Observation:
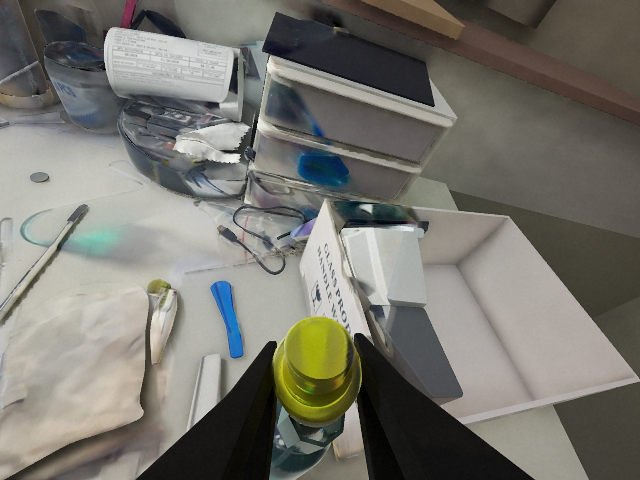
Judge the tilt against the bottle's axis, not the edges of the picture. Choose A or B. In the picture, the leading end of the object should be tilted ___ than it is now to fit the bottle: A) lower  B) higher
A
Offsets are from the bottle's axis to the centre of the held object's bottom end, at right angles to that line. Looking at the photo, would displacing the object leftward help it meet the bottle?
No
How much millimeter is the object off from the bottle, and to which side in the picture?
5 mm to the left
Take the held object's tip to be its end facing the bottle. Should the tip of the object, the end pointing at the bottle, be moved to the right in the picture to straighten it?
No
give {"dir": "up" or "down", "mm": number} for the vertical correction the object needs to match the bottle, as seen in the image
{"dir": "down", "mm": 7}
